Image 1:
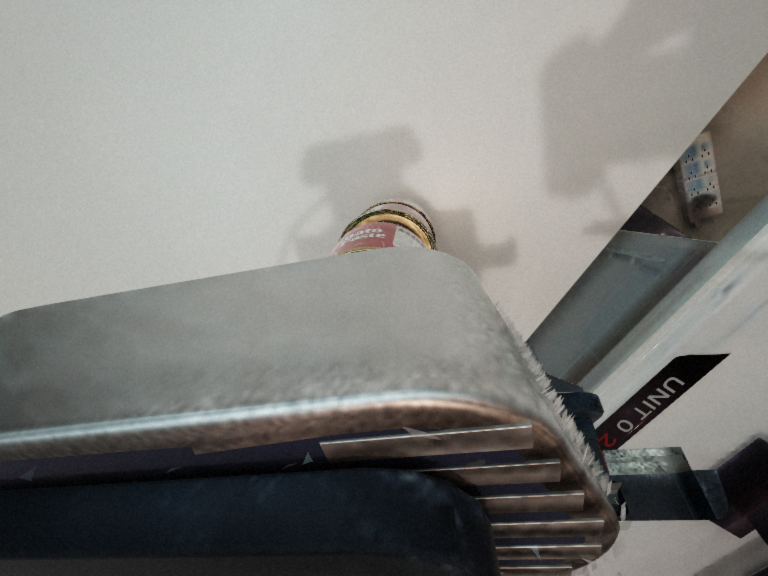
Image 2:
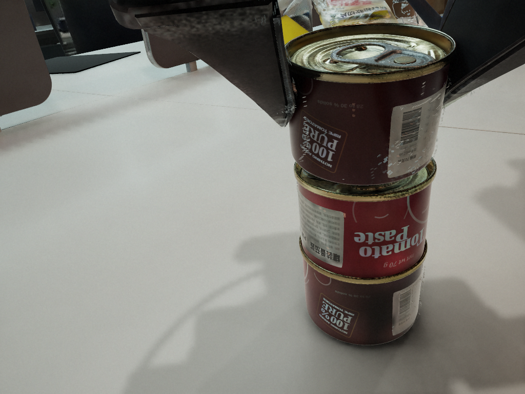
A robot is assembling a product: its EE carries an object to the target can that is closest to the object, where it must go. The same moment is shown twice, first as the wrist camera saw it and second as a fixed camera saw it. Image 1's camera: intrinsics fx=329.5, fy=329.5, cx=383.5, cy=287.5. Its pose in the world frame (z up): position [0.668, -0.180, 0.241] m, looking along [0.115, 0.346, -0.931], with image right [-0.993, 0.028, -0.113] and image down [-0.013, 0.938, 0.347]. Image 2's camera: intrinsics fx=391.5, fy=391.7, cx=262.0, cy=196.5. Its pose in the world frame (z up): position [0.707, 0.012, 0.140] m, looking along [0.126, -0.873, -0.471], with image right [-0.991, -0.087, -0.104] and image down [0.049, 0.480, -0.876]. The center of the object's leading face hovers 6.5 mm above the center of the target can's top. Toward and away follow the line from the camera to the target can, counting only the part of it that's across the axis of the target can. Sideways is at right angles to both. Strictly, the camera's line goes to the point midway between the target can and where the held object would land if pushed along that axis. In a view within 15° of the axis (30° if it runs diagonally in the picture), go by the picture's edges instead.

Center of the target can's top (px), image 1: (386, 261)
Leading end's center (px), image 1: (382, 270)
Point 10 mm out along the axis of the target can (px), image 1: (384, 267)
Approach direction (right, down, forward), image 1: [0.11, -0.35, 0.93]
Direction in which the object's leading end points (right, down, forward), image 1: [0.09, -0.48, 0.87]
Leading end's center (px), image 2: (360, 149)
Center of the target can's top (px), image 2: (362, 162)
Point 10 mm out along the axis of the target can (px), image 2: (362, 138)
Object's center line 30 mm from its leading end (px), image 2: (365, 72)
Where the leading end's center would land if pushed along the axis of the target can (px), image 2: (360, 165)
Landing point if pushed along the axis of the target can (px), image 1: (384, 266)
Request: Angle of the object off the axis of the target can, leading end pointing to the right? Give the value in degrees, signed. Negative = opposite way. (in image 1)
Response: -4
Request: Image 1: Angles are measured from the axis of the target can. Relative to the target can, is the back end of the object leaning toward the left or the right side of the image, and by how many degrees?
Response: Toward the right side, 4 degrees
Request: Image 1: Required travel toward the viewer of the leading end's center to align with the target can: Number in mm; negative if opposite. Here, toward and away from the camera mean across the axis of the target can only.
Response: 3
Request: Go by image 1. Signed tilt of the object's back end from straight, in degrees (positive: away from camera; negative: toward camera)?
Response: +7°
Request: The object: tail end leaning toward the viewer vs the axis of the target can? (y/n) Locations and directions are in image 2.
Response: Yes
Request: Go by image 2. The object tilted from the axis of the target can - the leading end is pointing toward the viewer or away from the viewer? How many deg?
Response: Away, 8°
